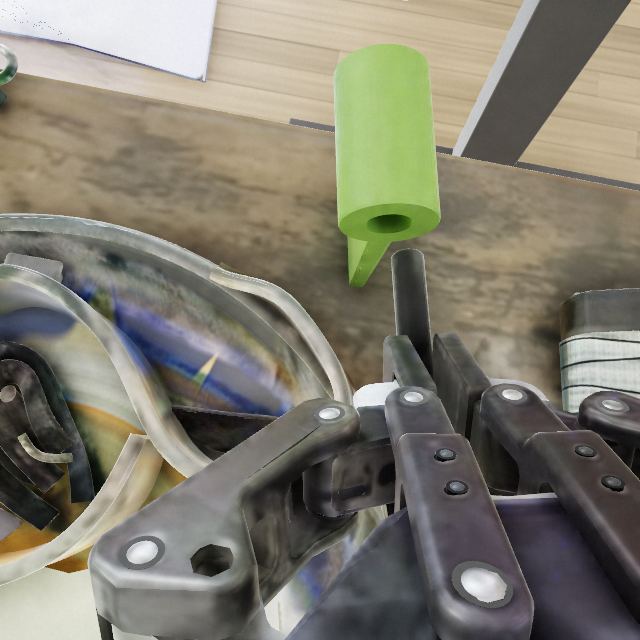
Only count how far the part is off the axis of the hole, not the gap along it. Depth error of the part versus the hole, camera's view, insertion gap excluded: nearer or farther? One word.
farther
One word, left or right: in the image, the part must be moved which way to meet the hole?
left
